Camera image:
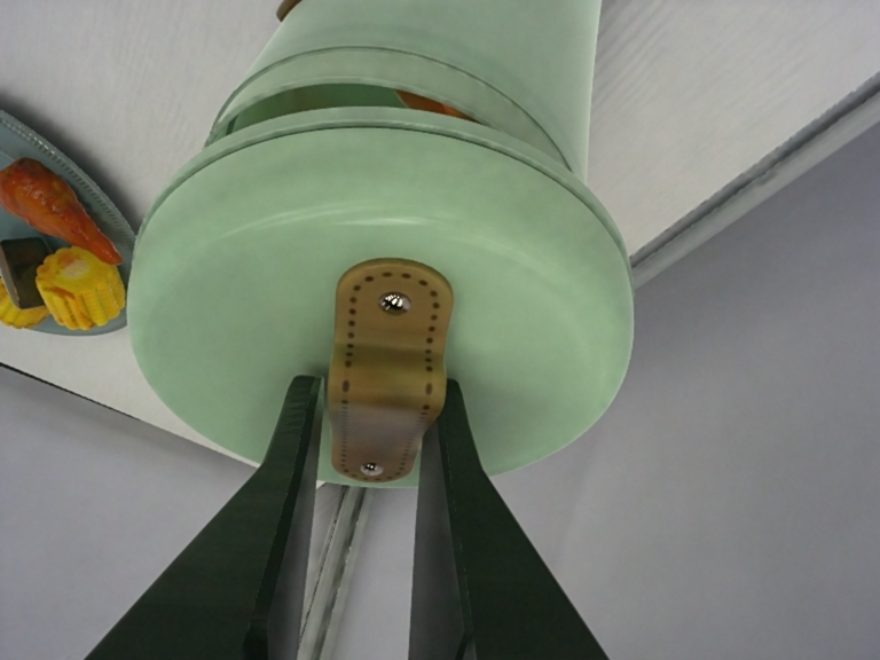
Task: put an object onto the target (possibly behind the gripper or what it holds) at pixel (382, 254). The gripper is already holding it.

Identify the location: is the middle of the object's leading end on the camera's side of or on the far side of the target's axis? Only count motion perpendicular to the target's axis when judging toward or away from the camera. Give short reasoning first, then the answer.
Leading end at [388, 312], target at [382, 254]
Gap along the axis ≈ 25.4 mm
Pushed straight on, it lands at [410, 238]
Its miss has a component of 23.6 px towards the camera
Scale that way ≈ 2.62 px/mm
Offset = 23.6 / 2.62 = 9.0 mm
Answer: Camera's side
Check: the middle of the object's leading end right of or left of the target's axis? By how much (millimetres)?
5.7 mm right
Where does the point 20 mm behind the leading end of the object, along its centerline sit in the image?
[382, 383]
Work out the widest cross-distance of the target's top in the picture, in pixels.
399
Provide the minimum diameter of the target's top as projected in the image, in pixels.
275
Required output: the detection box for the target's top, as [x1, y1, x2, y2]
[193, 78, 578, 369]
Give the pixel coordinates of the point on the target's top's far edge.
[352, 357]
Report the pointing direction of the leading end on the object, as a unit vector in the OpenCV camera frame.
[0.01, -0.79, 0.61]
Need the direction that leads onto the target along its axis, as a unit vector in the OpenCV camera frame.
[0.18, -0.77, 0.61]
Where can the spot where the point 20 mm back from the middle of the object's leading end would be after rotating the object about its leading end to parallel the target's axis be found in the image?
[367, 382]
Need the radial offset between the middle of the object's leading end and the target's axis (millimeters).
10.6
